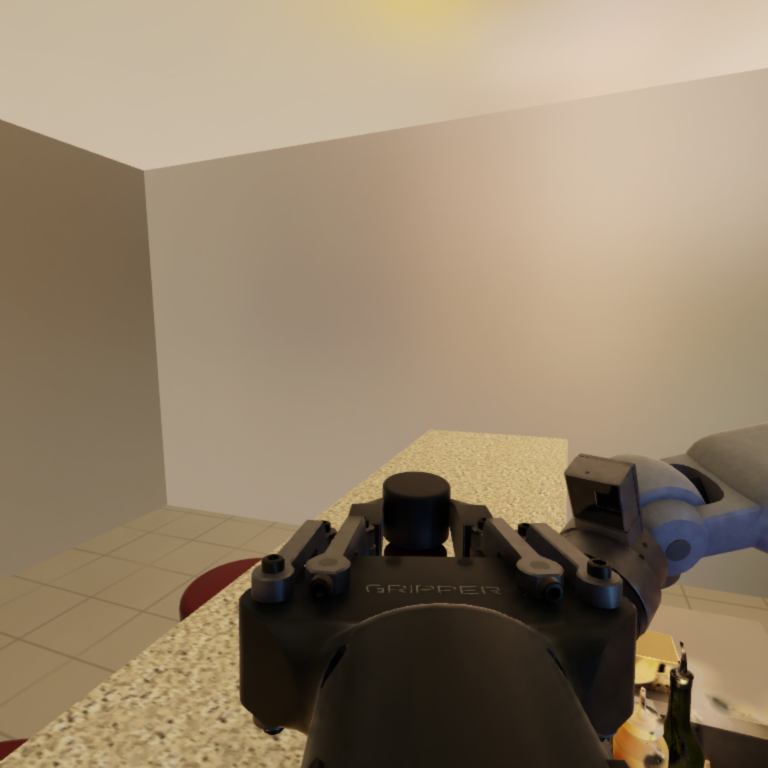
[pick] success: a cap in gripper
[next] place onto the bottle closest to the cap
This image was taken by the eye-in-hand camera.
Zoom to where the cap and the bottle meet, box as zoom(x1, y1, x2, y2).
zoom(360, 470, 480, 590)
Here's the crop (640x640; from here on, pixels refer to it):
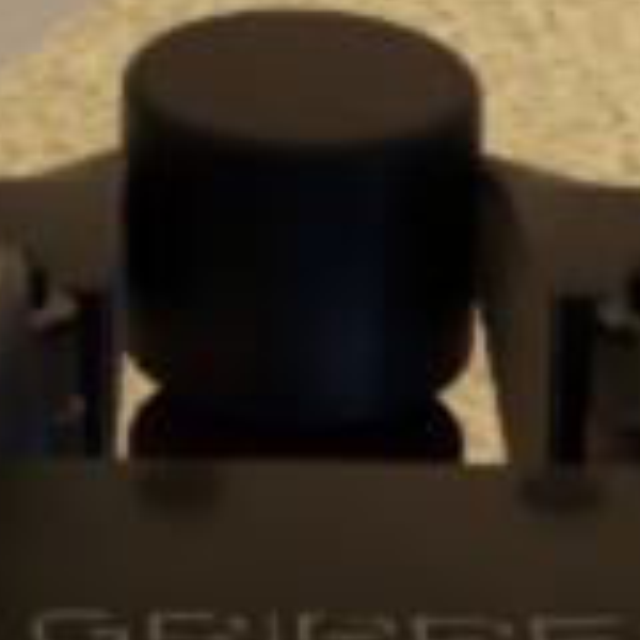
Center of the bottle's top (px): (295, 427)
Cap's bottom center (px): (295, 329)
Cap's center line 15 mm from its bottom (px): (299, 169)
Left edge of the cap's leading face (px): (118, 322)
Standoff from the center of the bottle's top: 3.0 mm
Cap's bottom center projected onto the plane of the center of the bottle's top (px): (295, 362)
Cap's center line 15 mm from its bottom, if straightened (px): (295, 163)
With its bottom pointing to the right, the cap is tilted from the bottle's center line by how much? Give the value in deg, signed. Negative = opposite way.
-1
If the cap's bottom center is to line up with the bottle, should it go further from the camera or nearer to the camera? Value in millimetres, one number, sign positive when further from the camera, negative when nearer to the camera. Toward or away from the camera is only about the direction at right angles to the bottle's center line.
-12.1
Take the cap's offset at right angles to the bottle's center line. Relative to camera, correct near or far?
Near
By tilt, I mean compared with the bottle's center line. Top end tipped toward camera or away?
toward
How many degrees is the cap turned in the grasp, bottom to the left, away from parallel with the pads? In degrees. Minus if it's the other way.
0
